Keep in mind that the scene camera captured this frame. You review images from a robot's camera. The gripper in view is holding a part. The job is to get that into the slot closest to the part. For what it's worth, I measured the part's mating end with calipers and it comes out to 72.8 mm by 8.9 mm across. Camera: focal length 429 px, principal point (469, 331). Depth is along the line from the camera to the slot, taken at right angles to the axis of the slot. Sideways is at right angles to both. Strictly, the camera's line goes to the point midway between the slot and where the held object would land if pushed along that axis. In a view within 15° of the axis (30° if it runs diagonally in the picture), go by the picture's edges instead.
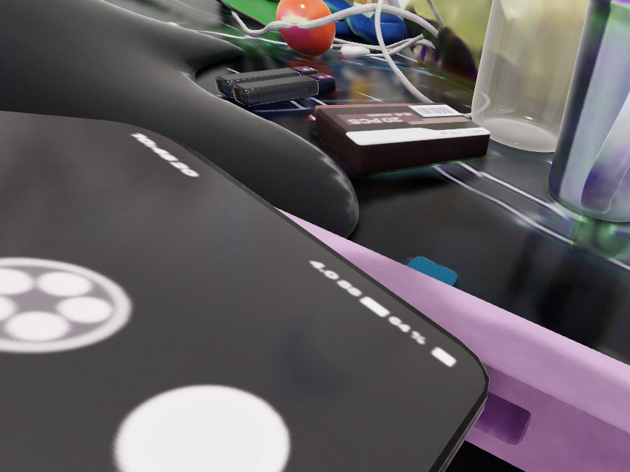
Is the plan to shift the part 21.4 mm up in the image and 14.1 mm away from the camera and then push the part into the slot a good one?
No. That move goes the wrong way. Turn the part 12° counterclockwise, as seen from its tail end. Move the part 21.4 mm down in the image and 14.1 mm away from the camera. Then push it straight in.
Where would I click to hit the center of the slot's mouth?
(377, 357)
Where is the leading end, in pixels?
(320, 261)
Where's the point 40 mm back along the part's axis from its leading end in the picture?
(20, 348)
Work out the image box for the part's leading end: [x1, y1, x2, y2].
[174, 137, 487, 390]
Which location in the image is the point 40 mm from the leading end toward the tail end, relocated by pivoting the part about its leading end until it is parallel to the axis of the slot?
(19, 346)
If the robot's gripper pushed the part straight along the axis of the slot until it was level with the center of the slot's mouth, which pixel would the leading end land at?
(377, 245)
